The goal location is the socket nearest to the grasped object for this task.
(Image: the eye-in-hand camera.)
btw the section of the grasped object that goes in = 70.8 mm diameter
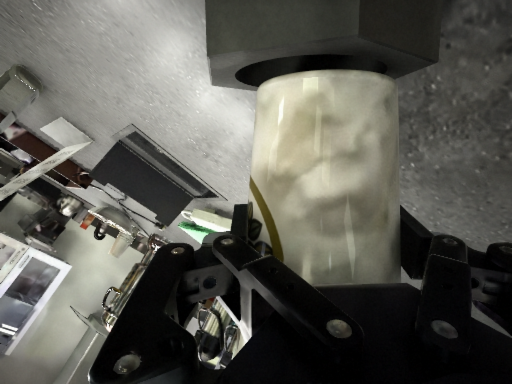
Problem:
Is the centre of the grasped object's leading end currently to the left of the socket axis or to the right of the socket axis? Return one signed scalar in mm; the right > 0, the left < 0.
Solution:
+8

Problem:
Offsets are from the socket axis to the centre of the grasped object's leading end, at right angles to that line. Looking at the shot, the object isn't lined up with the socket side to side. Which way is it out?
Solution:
Right

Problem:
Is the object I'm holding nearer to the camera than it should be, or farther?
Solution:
It's nearer than it should be.

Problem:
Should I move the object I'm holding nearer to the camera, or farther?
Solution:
I should move it farther.

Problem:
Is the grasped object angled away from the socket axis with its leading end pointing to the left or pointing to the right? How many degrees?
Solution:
right, 1 deg
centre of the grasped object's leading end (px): [324, 85]
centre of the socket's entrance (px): [308, 76]
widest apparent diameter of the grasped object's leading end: 138 px
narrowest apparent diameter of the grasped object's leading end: 29 px
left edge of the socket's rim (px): [237, 79]
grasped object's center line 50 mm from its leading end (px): [320, 187]
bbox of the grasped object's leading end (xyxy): [258, 67, 396, 97]
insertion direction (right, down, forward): [-0.01, -0.99, -0.14]
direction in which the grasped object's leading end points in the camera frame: [0.01, -0.99, -0.13]
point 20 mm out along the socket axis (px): [307, 115]
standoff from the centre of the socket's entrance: 7 mm
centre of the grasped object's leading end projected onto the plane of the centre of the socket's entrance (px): [324, 70]
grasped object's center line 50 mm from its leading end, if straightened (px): [321, 187]
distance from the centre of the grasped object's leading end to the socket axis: 13 mm
